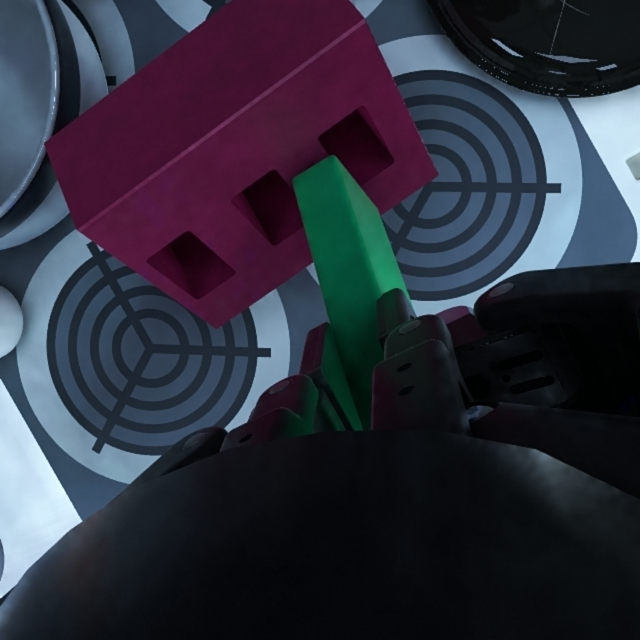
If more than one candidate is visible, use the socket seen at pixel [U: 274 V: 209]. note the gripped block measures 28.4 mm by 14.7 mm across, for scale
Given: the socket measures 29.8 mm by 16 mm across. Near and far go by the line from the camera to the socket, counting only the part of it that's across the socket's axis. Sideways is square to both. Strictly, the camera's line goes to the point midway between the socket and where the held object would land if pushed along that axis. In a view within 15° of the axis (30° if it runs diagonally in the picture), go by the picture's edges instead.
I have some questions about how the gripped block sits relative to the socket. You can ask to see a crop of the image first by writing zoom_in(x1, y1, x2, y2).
zoom_in(170, 70, 500, 400)
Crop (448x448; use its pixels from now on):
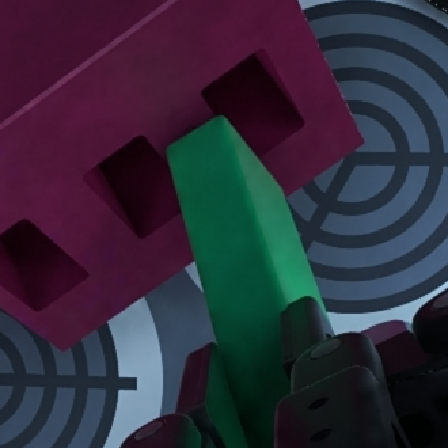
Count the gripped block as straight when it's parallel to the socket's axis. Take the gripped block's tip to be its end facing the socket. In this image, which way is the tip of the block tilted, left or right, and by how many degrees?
Right, 11 degrees
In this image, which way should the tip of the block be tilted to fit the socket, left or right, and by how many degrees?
Left, 11 degrees
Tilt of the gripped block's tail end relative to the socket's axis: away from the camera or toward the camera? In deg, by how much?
toward, 9°
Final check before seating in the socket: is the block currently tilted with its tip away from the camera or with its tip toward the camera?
It is tilted with its tip 9° away from the camera.
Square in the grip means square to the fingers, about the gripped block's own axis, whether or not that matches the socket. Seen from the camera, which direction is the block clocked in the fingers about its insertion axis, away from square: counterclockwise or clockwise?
counterclockwise
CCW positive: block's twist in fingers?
+6°
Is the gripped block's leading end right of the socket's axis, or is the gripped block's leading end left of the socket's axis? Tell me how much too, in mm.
right, 18.1 mm
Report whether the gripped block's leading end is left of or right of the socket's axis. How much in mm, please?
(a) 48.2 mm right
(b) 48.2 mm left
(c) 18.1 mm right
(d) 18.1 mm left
c
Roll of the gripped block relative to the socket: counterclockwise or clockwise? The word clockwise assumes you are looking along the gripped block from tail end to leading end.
counterclockwise
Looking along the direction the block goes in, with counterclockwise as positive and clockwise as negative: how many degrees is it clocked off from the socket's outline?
5°
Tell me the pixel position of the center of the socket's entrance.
(141, 189)
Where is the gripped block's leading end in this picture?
(225, 168)
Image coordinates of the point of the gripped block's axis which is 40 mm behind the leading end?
(267, 304)
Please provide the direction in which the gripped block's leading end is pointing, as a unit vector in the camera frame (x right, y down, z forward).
[-0.20, -0.76, 0.61]
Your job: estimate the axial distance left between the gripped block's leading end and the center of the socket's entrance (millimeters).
6.3 mm
